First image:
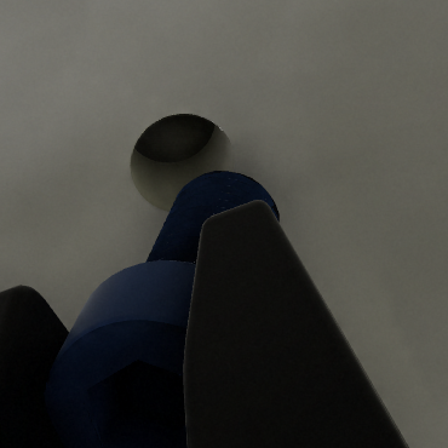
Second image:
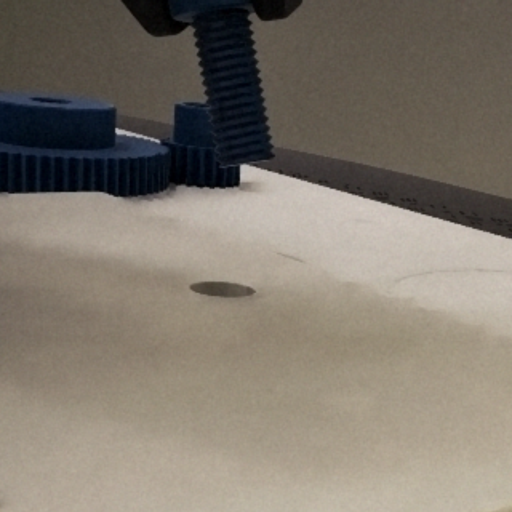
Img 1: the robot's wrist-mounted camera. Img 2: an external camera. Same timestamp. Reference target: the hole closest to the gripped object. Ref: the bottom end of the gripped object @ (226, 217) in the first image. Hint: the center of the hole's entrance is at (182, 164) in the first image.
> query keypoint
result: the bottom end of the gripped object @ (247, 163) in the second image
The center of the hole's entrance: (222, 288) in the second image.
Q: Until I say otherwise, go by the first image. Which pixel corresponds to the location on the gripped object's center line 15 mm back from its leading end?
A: (190, 310)
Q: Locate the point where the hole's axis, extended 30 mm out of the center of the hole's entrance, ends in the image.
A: (224, 307)
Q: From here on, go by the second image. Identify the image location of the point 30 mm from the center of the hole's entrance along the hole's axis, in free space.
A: (234, 71)
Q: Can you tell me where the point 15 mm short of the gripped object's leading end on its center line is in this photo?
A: (226, 52)
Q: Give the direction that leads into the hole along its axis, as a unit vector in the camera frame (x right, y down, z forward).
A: [-0.11, 0.95, 0.30]
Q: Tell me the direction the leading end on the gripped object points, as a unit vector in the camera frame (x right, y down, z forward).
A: [0.15, 0.97, 0.18]
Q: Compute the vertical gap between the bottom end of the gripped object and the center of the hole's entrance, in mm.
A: 17.9
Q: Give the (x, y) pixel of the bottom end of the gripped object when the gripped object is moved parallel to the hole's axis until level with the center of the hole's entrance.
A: (239, 289)
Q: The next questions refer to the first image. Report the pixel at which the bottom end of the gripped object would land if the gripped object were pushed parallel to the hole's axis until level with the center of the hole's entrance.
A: (201, 144)
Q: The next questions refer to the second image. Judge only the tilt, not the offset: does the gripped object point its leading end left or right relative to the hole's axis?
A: Right
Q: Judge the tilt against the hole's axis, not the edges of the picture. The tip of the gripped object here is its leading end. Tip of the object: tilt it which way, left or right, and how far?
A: 14° to the left
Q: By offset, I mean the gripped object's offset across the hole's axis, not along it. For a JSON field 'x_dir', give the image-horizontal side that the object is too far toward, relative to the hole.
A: right
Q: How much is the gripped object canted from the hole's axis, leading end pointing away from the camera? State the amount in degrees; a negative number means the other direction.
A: -9
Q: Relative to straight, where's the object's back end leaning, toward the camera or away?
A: It's leaning away from the camera.
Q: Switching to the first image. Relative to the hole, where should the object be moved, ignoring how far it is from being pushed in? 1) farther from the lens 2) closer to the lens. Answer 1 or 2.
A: 1
